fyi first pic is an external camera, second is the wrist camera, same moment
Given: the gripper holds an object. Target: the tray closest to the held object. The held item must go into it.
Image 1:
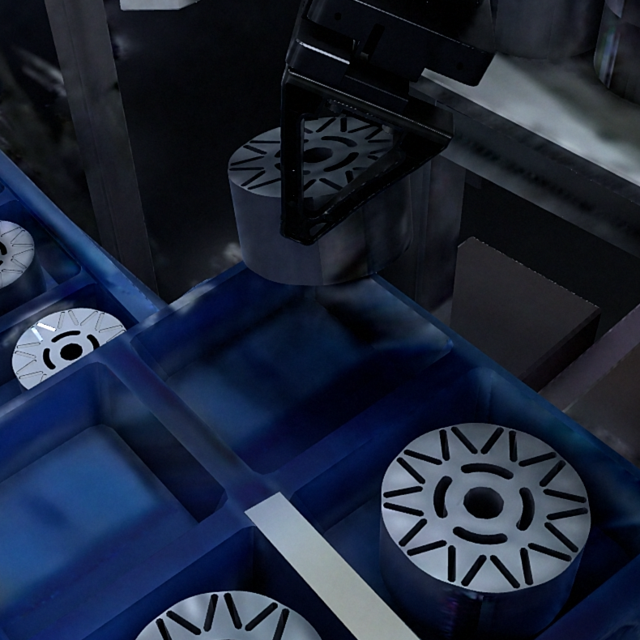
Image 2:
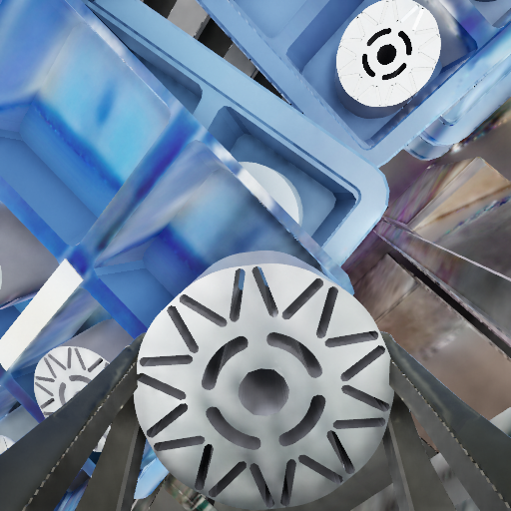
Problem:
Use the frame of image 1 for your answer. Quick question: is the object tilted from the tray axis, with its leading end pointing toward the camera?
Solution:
Yes
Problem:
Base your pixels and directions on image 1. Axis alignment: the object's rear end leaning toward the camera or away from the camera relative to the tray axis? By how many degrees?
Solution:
Away, 13 deg
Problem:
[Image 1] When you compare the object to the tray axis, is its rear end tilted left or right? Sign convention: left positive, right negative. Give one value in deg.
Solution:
4
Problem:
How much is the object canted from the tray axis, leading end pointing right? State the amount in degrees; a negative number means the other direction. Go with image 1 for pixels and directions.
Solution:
4
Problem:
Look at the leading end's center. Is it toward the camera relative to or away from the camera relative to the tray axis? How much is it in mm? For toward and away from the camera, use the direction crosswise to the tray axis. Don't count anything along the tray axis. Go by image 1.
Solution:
Away, 33 mm
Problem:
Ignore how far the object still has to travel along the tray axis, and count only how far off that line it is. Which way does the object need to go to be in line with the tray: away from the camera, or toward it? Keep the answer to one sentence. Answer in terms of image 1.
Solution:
It needs to go toward the camera.
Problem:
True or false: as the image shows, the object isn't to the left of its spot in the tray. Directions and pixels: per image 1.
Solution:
True
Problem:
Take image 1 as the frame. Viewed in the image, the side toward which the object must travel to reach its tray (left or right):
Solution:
Left
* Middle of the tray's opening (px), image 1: (287, 343)
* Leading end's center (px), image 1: (326, 239)
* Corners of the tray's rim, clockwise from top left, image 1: (123, 342), (307, 230), (460, 345), (262, 480)
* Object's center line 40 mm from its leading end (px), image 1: (316, 156)
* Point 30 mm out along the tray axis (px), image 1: (283, 295)
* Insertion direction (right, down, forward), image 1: [0.14, 0.64, 0.75]
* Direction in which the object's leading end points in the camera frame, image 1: [0.19, 0.80, 0.57]
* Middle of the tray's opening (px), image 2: (207, 279)
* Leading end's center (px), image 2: (261, 337)
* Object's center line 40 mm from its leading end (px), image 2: (263, 391)
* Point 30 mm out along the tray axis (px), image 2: (181, 299)
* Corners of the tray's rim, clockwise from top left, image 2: (195, 133), (351, 294), (217, 401), (89, 268)
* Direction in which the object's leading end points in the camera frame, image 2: [0.00, -0.11, 0.99]
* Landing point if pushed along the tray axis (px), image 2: (272, 311)
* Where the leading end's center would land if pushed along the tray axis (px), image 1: (327, 287)
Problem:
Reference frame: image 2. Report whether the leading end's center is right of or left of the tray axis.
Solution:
Right
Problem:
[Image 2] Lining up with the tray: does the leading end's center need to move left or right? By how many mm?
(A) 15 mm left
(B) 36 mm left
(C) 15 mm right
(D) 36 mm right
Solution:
B
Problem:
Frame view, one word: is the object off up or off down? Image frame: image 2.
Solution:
down
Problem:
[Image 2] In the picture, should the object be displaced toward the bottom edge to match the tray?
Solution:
No
